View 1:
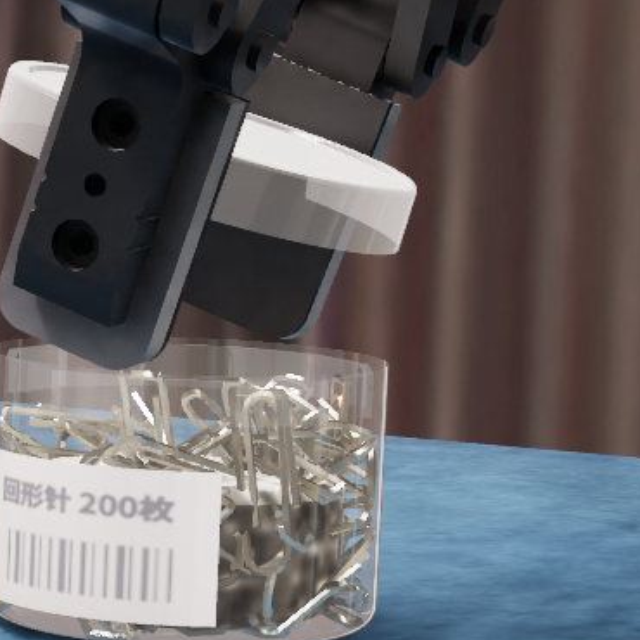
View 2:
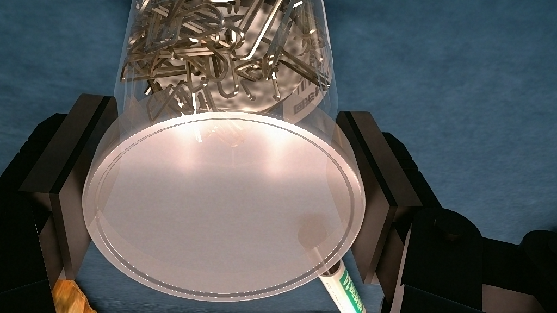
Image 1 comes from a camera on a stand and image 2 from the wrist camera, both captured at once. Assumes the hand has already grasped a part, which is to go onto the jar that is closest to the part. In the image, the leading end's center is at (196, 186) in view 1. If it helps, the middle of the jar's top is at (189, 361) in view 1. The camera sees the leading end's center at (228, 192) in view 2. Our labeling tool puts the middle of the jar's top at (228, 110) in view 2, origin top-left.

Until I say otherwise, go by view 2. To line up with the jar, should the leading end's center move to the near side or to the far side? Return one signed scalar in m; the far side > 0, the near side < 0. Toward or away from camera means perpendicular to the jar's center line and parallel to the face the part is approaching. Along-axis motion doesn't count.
-0.0001
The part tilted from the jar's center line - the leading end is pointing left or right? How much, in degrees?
0°
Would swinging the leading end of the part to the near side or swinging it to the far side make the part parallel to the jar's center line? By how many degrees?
near side, 15°
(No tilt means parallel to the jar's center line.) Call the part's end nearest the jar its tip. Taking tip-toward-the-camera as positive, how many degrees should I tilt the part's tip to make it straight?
15 degrees
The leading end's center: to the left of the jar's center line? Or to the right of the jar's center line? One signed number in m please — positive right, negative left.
0.0002
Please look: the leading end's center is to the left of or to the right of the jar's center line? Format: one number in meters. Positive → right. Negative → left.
0.0002
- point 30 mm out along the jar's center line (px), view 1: (199, 139)
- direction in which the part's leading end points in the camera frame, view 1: [-0.29, 0.94, 0.18]
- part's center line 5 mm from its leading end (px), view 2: (227, 208)
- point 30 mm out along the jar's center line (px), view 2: (227, 217)
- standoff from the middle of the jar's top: 0.0237 m
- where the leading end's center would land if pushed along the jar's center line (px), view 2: (229, 110)
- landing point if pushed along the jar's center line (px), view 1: (188, 361)
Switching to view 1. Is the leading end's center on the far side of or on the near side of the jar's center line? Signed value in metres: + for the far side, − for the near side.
-0.0001
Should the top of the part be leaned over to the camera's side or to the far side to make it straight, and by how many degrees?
To the far side, 4 degrees.
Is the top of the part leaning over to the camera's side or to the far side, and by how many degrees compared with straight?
To the camera's side, 4 degrees.
